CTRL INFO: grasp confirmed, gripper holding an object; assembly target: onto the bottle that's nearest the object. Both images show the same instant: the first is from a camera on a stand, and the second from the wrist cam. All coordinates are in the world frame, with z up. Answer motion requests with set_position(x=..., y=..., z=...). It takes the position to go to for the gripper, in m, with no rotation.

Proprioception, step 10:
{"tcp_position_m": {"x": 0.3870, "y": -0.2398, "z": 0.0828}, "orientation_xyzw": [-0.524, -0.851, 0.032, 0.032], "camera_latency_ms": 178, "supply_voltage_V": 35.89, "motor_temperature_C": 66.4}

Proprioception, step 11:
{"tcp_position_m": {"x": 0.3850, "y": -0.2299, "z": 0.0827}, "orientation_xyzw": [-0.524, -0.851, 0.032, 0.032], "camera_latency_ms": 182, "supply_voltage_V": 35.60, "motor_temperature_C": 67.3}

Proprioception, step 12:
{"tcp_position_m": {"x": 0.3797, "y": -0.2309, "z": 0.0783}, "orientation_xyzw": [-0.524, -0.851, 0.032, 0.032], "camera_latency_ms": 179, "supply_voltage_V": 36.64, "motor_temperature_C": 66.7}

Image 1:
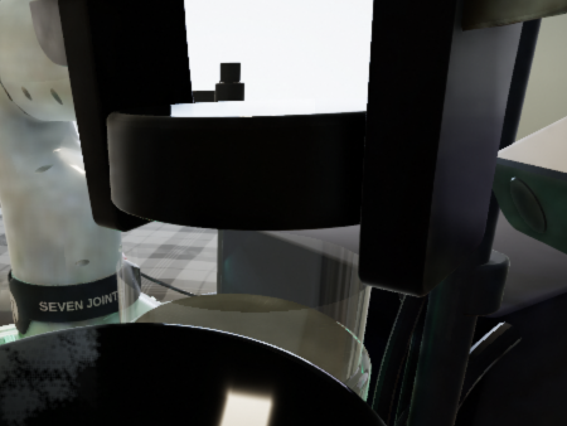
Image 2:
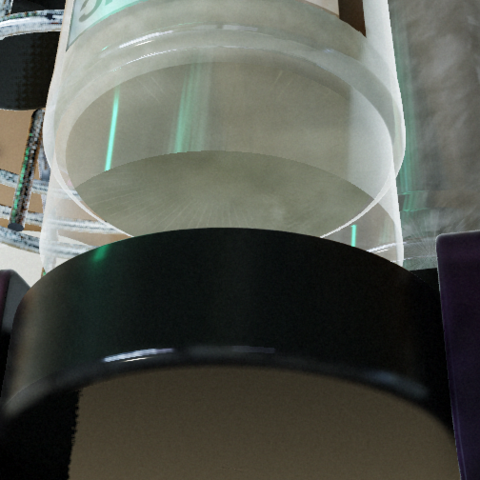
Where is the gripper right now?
{"x": 0.3797, "y": -0.2309, "z": 0.0783}
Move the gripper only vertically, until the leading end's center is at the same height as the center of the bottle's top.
set_position(x=0.3797, y=-0.2309, z=0.0543)
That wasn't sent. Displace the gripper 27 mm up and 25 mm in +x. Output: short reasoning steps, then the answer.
Now at {"x": 0.3797, "y": -0.2309, "z": 0.0783}
Move by {"x": 0.0250, "y": 0.0000, "z": 0.0270}
x: 0.3797 + 0.0250 = 0.4047
y: -0.2309 + 0.0000 = -0.2309
z: 0.0783 + 0.0270 = 0.1053
Answer: set_position(x=0.4047, y=-0.2309, z=0.1053)
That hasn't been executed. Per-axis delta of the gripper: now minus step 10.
{"x": -0.0073, "y": 0.0089, "z": -0.0045}
